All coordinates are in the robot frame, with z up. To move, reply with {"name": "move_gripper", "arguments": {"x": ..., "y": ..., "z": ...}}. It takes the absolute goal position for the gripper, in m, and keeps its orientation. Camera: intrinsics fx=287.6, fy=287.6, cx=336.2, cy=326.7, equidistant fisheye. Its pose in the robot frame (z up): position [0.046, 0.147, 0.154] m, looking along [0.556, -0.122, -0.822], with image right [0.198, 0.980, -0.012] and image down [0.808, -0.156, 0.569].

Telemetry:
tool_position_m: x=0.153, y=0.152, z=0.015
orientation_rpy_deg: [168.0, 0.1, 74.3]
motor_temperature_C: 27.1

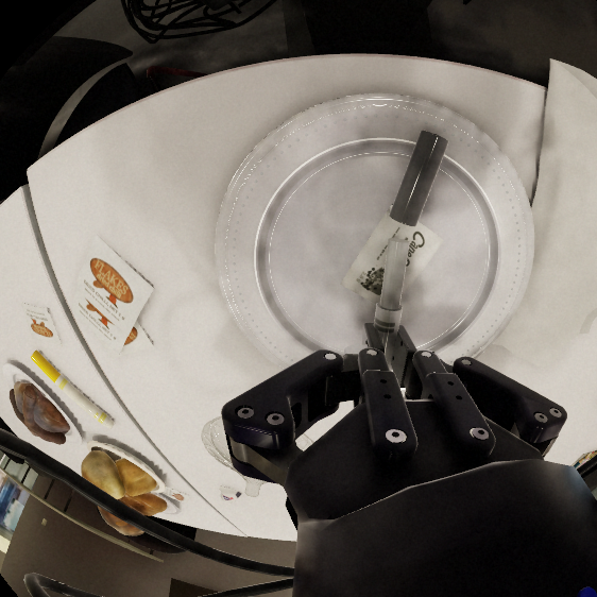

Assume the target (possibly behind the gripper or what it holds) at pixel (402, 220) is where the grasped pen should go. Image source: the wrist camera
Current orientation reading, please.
[168.0, 0.1, 74.3]
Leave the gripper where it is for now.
{"name": "move_gripper", "arguments": {"x": 0.153, "y": 0.152, "z": 0.015}}
